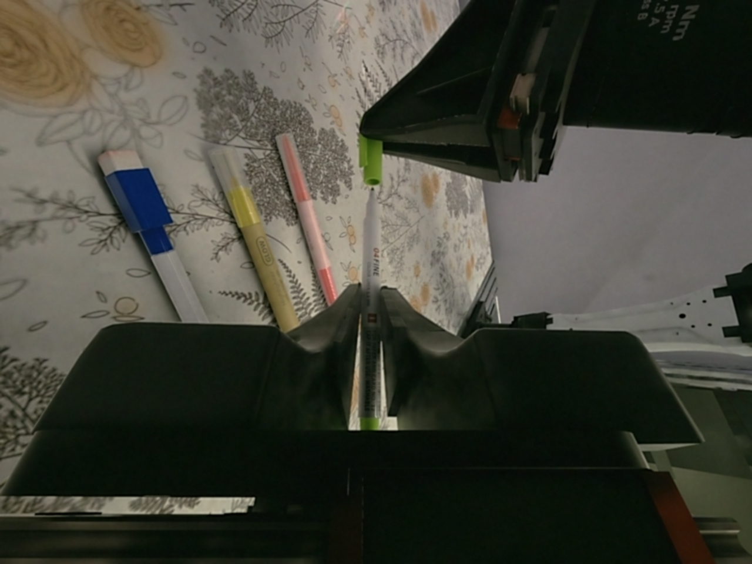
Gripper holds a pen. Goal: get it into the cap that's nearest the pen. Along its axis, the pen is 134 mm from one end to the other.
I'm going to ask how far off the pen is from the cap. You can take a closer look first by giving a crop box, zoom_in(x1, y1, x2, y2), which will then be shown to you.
zoom_in(310, 150, 410, 250)
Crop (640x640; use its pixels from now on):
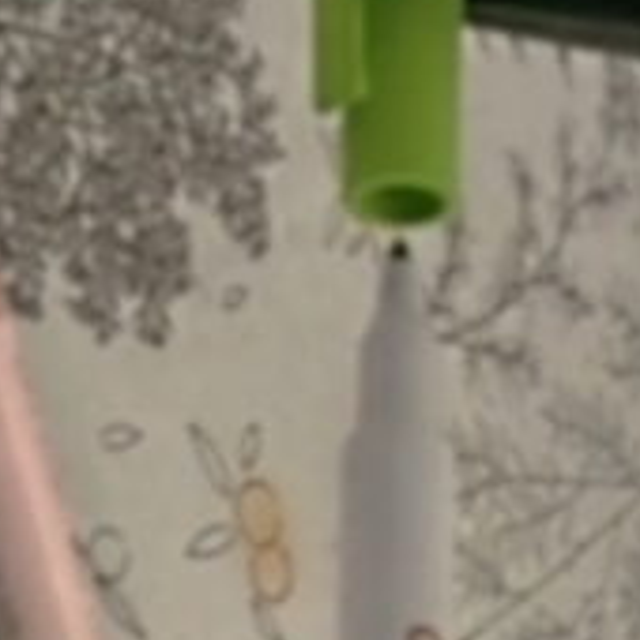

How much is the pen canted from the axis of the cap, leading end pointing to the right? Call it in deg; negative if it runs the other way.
0

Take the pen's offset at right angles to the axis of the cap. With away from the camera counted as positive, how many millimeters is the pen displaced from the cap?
-1.8 mm

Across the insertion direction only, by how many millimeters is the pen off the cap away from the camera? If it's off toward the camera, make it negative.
-1.8 mm

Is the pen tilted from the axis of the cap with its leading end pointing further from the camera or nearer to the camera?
Further

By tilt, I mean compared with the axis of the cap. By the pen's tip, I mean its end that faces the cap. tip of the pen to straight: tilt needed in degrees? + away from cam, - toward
-16°

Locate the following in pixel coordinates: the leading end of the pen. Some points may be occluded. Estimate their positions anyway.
[400, 239]

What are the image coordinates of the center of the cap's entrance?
[400, 203]

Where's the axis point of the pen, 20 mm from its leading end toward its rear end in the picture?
[397, 418]

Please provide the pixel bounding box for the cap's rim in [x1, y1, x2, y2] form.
[356, 184, 444, 222]

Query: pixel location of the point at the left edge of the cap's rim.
[356, 203]

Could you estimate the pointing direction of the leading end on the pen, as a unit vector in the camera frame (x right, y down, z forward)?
[0.01, -0.93, 0.37]

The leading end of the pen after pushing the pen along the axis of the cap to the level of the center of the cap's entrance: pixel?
[400, 195]

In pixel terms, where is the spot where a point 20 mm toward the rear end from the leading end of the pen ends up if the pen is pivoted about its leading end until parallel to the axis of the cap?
[398, 446]
